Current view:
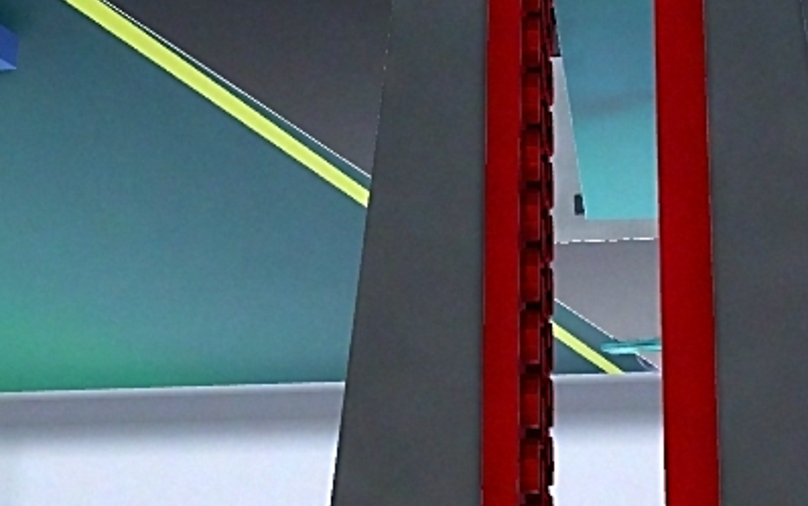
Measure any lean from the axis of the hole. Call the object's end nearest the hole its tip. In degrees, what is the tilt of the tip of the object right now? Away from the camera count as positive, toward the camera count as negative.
+19°
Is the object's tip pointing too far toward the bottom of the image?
Yes
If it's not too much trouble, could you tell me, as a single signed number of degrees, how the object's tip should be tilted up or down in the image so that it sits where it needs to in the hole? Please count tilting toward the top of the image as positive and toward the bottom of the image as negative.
+14°
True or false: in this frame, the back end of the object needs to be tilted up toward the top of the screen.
False
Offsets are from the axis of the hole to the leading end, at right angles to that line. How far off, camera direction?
4.4 mm too close to the camera.
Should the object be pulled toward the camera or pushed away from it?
pushed
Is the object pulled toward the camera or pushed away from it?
pulled
